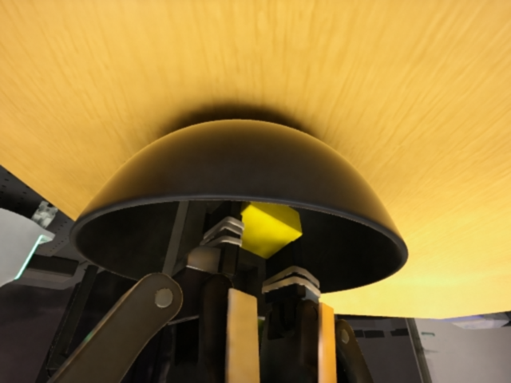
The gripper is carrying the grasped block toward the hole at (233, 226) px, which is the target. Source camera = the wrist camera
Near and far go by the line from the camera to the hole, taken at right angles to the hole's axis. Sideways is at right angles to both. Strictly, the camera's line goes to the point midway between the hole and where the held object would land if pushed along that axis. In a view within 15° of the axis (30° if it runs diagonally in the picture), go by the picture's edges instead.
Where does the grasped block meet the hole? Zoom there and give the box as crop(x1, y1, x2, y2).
crop(140, 170, 280, 310)
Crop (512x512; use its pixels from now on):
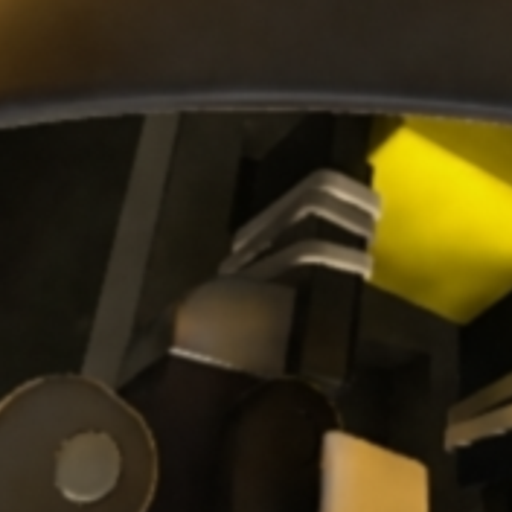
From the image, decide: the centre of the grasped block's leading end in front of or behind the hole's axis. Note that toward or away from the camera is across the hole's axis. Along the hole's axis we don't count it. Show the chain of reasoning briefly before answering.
Leading end at (380, 245), hole at (342, 204)
Gap along the axis ≈ 14.7 mm
Pushed straight in, it lands at (336, 273)
Its miss has a component of 43.0 px toward the viewer
Scale that way ≈ 5.19 px/mm
Offset = 43.0 / 5.19 = 8.3 mm
Answer: in front
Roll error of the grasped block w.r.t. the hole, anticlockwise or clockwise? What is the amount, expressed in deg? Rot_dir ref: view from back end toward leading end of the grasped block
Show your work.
Across its leading end, its midline runs from (286, 200) to (464, 286)
Matched to the hole, that would run from (285, 212) to (463, 274)
So it's rolled about 7° clockwise
Answer: 7 degrees clockwise
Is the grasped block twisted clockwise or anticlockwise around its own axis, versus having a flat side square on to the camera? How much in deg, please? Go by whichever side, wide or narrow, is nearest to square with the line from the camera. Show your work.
Across its leading end, its midline runs from (286, 200) to (464, 286)
Square to the camera, that would run from (312, 160) to (449, 332)
So it's rolled about 36° anticlockwise
Answer: 36 degrees anticlockwise
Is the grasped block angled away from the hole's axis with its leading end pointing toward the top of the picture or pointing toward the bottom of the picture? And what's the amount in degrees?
5 degrees down
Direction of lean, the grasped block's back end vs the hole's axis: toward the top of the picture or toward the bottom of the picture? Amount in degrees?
5 degrees up
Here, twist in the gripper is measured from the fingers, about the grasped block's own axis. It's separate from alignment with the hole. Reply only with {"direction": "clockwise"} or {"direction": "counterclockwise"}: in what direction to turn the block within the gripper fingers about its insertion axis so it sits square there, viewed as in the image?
{"direction": "counterclockwise"}
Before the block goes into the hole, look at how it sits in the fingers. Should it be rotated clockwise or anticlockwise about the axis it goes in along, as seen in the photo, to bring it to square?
It should be rotated anticlockwise.
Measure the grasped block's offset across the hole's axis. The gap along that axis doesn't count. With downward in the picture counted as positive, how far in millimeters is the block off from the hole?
+8.7 mm
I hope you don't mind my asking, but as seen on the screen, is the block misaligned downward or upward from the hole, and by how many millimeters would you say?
Downward, 8.7 mm
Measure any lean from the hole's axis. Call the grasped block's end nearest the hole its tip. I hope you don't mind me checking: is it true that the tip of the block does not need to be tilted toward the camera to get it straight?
Yes
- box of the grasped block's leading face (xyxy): [279, 161, 465, 329]
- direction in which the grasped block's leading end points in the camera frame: [-0.61, 0.59, 0.53]
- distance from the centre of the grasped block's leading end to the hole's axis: 12.1 mm
